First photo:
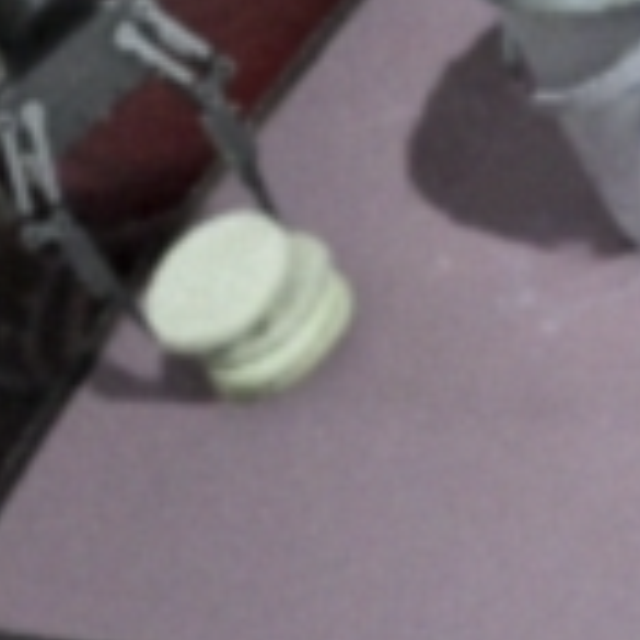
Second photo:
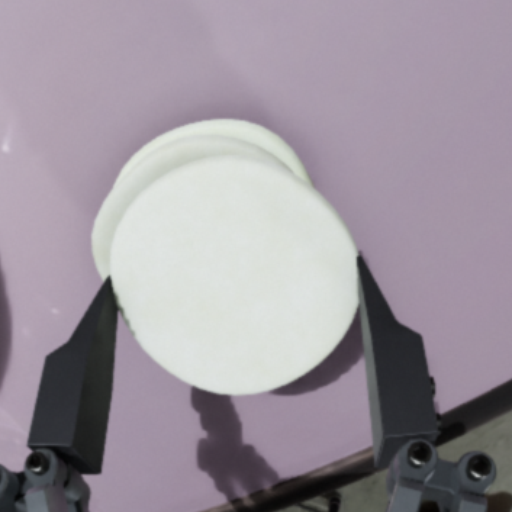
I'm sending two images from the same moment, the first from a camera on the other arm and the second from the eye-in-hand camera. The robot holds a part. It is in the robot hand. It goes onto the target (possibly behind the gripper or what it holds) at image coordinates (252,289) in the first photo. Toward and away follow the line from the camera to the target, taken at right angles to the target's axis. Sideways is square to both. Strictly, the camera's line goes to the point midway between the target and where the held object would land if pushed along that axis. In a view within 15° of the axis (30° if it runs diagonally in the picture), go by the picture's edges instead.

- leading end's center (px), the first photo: x=222, y=288
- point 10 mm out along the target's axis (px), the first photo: x=242, y=271
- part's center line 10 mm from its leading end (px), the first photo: x=211, y=272
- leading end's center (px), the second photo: x=234, y=276
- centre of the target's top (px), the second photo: x=201, y=257
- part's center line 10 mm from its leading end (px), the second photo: x=232, y=287
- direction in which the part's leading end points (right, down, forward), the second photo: [0.14, -0.32, 0.94]
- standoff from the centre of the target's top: 8.6 mm
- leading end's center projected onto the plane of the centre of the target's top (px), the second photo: x=237, y=263
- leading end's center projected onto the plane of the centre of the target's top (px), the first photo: x=231, y=303
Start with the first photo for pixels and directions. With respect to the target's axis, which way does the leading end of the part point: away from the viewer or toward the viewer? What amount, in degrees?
away, 9 deg
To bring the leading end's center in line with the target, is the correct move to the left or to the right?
right
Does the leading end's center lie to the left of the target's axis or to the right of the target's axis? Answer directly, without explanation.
left
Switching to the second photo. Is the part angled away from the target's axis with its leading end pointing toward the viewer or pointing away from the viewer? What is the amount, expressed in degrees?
away, 9 deg
